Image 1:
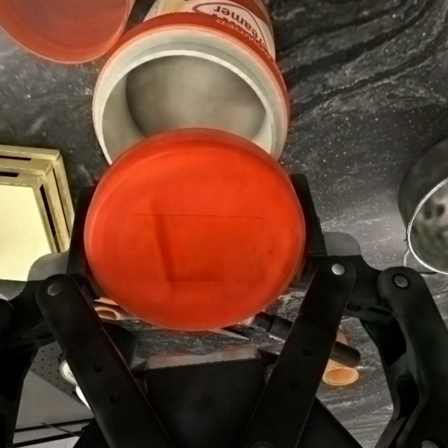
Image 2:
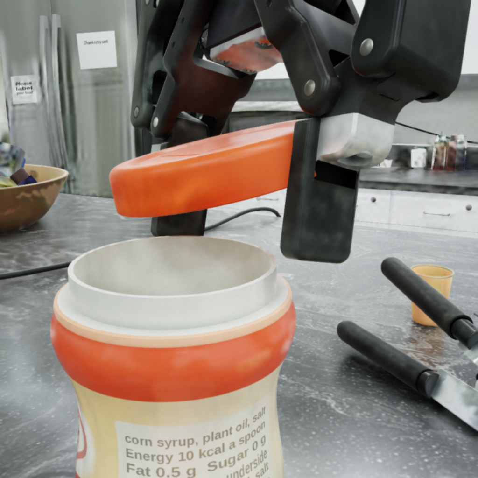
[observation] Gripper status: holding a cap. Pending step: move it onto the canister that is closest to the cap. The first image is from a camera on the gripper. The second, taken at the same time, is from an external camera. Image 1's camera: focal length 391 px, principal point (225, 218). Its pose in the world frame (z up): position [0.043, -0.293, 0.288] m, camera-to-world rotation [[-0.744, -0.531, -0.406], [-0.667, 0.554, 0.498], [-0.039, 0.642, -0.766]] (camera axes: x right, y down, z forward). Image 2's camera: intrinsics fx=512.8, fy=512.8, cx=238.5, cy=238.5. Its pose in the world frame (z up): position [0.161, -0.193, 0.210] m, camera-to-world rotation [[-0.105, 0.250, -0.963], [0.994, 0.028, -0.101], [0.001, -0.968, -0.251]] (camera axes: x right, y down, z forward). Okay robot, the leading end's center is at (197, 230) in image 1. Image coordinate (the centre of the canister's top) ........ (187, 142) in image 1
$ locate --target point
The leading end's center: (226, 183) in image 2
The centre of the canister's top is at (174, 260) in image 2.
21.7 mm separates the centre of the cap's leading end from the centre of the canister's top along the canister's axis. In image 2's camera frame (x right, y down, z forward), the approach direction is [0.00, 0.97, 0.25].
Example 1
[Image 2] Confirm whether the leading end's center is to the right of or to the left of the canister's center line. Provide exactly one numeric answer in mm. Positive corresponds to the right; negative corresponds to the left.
+17
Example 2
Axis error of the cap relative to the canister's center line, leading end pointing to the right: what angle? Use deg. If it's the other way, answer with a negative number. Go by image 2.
+12.6
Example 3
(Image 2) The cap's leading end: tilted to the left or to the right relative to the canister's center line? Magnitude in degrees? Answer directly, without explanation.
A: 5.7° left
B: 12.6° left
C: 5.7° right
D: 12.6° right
D
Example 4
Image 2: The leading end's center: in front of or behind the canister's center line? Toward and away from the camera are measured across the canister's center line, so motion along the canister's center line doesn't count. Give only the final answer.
behind
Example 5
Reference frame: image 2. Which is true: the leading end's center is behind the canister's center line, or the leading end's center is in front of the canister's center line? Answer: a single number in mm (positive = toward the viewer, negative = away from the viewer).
-16
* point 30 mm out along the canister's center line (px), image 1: (175, 191)
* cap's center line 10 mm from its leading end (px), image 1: (197, 245)
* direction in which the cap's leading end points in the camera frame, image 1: [-0.08, -0.49, 0.87]
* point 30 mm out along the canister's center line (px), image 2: (171, 164)
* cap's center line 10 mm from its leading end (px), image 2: (219, 154)
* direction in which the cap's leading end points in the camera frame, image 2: [0.22, 0.94, 0.26]
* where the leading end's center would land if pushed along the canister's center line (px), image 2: (227, 245)
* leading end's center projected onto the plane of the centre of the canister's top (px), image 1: (202, 194)
